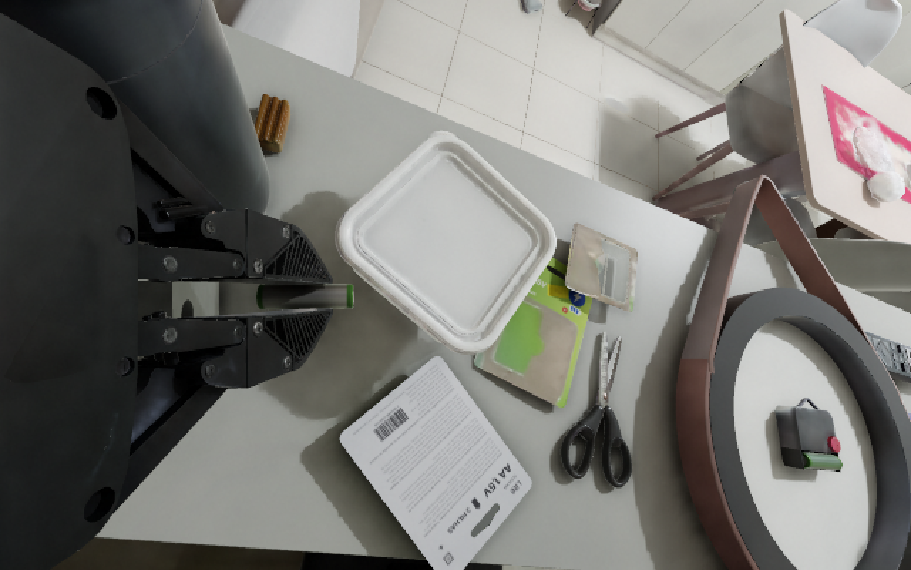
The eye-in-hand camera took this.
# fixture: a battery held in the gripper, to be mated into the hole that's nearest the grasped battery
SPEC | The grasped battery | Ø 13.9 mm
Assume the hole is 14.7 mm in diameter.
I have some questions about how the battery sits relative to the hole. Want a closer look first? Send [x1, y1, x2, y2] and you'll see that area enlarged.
[170, 180, 410, 420]
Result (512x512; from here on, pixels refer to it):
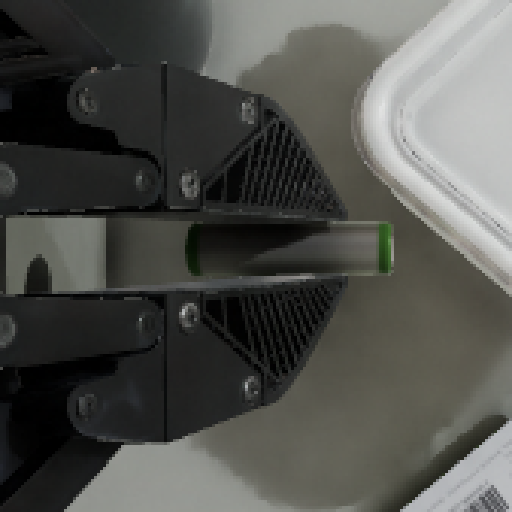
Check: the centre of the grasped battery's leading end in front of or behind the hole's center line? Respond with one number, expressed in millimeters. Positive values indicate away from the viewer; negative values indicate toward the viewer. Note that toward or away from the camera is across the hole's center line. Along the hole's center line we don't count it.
+2
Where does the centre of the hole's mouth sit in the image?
[38, 286]
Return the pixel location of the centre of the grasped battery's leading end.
[187, 249]
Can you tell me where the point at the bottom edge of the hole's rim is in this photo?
[37, 317]
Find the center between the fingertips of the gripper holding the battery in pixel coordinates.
[296, 249]
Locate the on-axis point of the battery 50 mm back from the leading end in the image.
[391, 248]
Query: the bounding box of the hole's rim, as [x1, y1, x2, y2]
[25, 255, 51, 317]
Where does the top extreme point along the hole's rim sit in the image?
[39, 255]
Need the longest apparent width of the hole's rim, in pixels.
62 px
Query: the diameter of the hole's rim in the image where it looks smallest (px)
26 px
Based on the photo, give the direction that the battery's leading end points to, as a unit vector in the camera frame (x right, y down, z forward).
[-0.97, 0.00, -0.26]
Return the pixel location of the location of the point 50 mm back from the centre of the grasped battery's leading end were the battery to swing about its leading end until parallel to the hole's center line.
[391, 249]
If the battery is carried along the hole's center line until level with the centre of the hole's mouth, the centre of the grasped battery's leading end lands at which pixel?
[43, 250]
